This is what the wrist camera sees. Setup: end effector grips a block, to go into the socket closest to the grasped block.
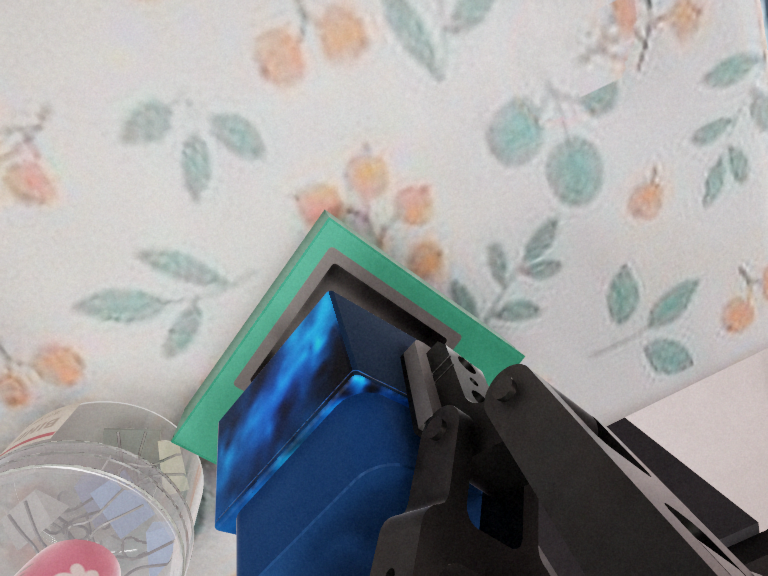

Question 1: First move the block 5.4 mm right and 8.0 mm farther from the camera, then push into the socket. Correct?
Not yet. Tilt the block's tail end 17° closer to the camera, pivoting on its leading end. Then make that move, and guide it straight in.
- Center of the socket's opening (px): x=351, y=359
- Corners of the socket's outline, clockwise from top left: x=333, y=262, x=448, y=339, x=366, y=446, x=248, y=381
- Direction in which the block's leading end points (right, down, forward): [-0.25, -0.52, 0.82]
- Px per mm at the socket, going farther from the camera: 2.1
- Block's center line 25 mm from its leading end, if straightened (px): x=353, y=431
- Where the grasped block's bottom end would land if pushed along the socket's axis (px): x=335, y=346
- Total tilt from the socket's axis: 17°
